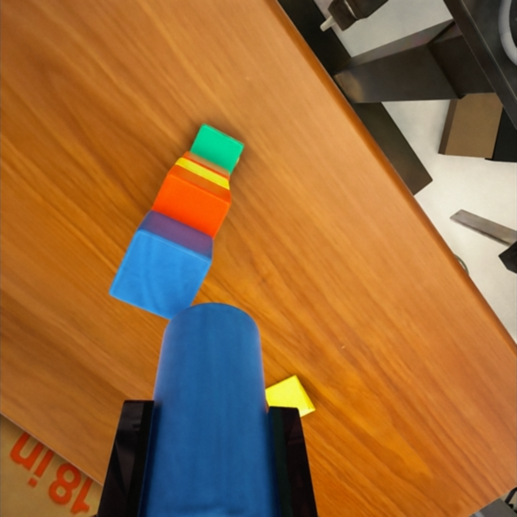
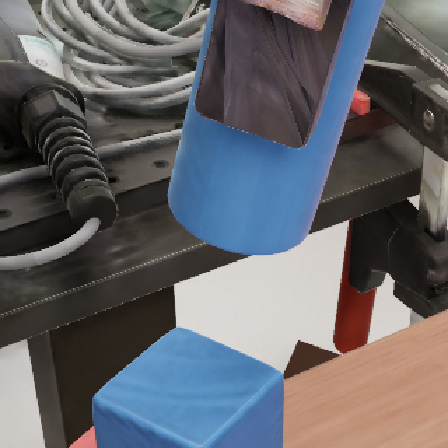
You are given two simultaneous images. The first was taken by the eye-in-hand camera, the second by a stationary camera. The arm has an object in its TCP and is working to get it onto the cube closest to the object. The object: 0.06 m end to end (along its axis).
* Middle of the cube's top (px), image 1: (159, 278)
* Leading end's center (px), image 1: (212, 338)
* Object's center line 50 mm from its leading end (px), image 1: (206, 503)
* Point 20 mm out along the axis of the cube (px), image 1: (151, 302)
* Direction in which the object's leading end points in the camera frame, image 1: [-0.07, -0.54, 0.84]
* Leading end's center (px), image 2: (239, 211)
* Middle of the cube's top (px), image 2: (189, 382)
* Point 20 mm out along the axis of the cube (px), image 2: (185, 306)
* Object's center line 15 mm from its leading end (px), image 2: (255, 151)
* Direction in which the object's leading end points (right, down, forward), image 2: [-0.29, 0.75, 0.60]
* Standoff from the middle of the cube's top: 31 mm
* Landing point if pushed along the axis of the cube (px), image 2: (241, 327)
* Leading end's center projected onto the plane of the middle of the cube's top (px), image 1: (213, 296)
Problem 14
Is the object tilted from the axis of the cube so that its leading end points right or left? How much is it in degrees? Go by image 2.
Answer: Left, 12°
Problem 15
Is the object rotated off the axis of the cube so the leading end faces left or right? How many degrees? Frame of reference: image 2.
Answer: Left, 12°
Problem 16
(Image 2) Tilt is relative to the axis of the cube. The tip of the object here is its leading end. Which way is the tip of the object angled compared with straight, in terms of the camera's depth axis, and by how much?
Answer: Away from the camera, 3°
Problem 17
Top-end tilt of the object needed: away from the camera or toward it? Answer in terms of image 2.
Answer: The top end needs tilting 3° away from the camera.
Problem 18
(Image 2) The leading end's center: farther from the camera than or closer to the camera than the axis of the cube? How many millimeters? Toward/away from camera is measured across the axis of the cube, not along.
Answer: Farther, 18 mm
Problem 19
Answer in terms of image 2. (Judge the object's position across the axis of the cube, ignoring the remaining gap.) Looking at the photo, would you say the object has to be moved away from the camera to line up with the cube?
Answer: No
